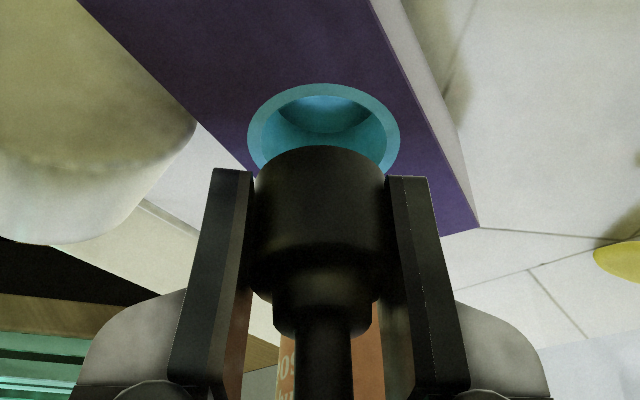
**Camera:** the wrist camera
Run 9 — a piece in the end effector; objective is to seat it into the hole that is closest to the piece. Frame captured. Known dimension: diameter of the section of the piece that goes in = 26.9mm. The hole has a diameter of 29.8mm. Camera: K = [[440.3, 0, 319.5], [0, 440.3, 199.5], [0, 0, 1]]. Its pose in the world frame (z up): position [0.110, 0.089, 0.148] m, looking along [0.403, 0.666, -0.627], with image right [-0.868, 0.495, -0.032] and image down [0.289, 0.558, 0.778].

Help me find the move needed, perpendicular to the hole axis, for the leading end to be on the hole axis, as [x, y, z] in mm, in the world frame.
[2.0, 3.7, 0.0]

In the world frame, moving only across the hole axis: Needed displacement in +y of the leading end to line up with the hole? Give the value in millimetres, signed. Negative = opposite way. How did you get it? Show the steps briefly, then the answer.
Move right ≈ 0.2 mm, along [-0.86, 0.52, 0.00]
Move away from the camera ≈ 4.3 mm, along [0.52, 0.86, 0.00]
y: 0.2 × 0.52 + 4.3 × 0.86 = 3.8 mm
=> 3.8

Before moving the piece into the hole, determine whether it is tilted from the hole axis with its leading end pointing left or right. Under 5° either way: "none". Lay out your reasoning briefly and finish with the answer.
Leading end at (320, 190)
30 mm back along its center line: (318, 332)
If it were straight, that would be at (314, 333)
The difference has a component of 3.4 px right
At about 6.21 px/mm, that's 3.4 / 6.21 = 0.5 mm
Its rear end leans asin(0.5 / 30) = 1° that way, so its leading end points left
=> none

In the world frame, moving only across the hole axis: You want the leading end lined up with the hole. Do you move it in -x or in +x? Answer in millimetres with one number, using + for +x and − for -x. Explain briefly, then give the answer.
Move right ≈ 0.2 mm, along [-0.86, 0.52, 0.00]
Move away from the camera ≈ 4.3 mm, along [0.52, 0.86, 0.00]
x: 0.2 × -0.86 + 4.3 × 0.52 = 2.1 mm
=> 2.1

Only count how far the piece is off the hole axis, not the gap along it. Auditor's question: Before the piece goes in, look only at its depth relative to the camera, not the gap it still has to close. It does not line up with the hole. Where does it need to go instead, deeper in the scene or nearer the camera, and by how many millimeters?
Deeper in the scene, 4.3 mm

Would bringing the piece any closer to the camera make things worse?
Yes

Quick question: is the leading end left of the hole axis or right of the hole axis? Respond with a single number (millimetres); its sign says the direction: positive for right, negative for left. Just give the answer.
-0.2

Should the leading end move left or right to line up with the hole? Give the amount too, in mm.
right, 0.2 mm

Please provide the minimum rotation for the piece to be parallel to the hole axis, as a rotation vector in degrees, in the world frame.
[0, 1, 0]

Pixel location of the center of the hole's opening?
(323, 146)

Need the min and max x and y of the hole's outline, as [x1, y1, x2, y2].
[260, 95, 386, 187]

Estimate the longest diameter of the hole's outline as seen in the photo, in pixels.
127 px

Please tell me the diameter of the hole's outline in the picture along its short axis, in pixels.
91 px

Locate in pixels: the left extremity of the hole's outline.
(259, 143)

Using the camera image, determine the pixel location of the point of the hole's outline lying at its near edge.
(325, 94)

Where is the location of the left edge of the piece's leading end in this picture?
(254, 189)

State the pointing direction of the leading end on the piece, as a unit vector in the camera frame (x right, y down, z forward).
[0.01, -0.77, 0.63]

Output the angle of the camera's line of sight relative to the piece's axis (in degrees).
49°

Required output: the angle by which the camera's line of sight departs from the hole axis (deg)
44°

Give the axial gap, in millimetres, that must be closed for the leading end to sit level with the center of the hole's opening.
17.3 mm

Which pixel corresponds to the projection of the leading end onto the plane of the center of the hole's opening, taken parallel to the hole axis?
(322, 132)

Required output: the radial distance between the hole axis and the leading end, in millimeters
4.3 mm
